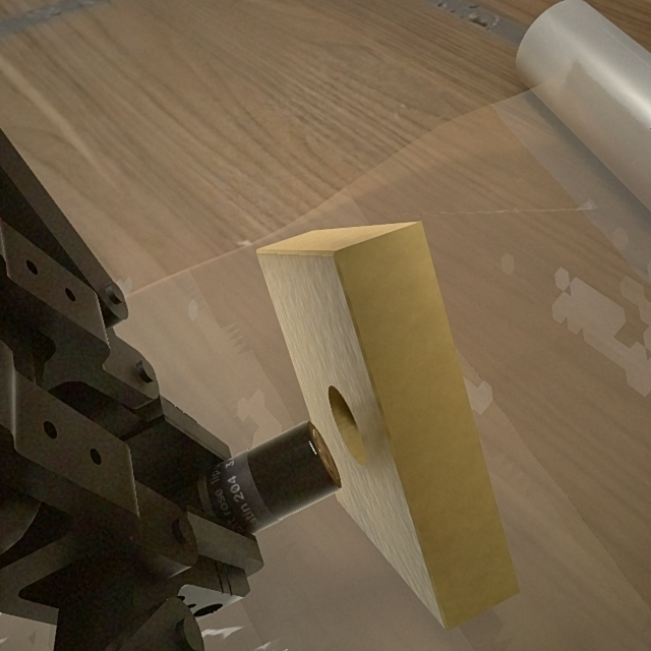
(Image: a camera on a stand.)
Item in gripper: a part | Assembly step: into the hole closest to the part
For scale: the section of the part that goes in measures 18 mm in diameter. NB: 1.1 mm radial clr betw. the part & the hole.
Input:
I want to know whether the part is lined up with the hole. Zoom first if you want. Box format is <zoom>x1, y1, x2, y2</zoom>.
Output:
<zoom>120, 270, 420, 570</zoom>
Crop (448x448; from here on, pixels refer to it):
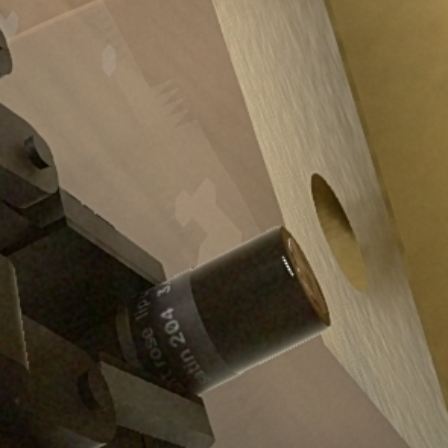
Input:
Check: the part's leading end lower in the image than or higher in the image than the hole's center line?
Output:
lower
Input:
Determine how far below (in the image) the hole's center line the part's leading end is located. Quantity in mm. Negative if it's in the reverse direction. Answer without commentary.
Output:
4
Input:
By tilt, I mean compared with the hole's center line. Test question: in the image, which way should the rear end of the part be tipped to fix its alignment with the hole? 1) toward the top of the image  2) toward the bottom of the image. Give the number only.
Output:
1
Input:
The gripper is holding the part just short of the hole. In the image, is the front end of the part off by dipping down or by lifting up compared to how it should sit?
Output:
up
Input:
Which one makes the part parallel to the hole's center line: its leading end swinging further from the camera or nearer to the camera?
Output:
further
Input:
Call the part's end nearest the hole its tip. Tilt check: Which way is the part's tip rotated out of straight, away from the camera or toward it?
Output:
The tip is rotated 18.8° toward the camera.
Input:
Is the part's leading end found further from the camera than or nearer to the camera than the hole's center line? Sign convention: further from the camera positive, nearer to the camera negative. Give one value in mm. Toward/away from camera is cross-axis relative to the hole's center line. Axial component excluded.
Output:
3
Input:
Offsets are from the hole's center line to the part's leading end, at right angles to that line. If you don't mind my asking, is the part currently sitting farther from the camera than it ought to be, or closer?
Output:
farther
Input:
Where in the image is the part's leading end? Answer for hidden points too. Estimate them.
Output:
(308, 274)
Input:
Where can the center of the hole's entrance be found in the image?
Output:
(337, 232)
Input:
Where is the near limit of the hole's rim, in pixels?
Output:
(351, 225)
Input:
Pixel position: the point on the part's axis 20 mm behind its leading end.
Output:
(197, 329)
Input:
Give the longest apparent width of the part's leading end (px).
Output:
115
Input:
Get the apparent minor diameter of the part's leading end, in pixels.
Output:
17
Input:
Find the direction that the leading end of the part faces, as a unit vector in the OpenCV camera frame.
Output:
[0.89, -0.46, -0.06]
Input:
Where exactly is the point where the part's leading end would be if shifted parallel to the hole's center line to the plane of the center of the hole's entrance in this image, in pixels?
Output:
(343, 258)
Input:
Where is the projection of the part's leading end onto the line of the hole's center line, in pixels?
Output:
(301, 247)
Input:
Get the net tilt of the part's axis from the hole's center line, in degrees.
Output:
19.1
